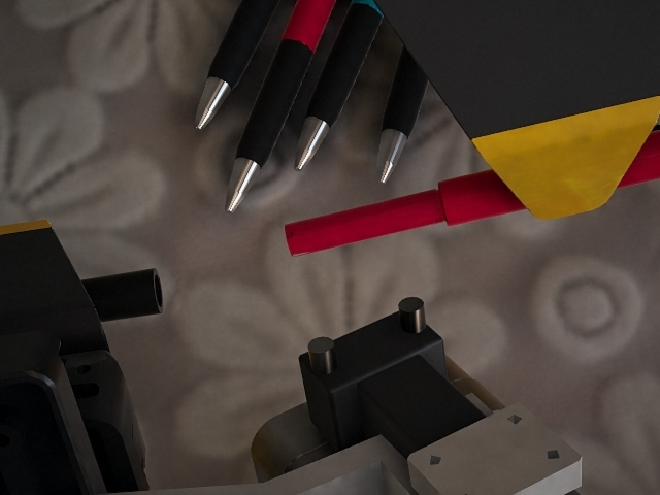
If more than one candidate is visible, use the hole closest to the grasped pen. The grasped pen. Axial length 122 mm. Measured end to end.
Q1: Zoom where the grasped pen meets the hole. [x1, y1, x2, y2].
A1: [10, 120, 350, 460]
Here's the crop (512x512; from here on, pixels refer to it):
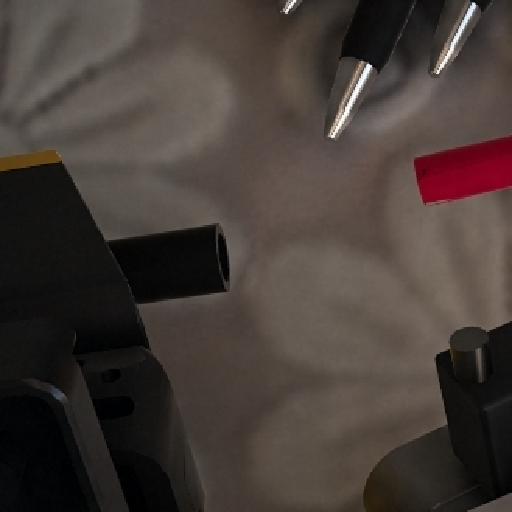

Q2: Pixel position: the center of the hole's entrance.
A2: (223, 258)

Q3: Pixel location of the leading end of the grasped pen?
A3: (420, 182)

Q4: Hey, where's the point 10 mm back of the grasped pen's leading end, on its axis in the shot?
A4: (486, 166)

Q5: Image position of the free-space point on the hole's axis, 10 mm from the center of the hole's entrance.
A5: (290, 247)

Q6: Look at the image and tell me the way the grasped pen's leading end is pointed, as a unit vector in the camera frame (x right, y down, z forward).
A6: [-0.97, 0.22, 0.12]

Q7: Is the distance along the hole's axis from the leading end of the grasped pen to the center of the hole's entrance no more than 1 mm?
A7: No

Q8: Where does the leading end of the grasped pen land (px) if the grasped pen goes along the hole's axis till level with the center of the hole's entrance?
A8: (217, 213)

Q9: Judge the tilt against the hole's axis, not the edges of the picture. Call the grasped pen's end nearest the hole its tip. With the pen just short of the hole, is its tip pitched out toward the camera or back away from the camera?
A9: Back away from the camera

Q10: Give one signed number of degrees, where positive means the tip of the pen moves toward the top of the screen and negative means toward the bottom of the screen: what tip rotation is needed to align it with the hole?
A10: 4

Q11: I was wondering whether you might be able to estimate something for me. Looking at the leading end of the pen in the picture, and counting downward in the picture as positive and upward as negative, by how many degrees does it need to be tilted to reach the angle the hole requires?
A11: -4°

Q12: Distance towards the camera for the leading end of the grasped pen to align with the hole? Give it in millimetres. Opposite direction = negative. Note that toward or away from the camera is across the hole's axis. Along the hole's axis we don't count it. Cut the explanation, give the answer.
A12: 1
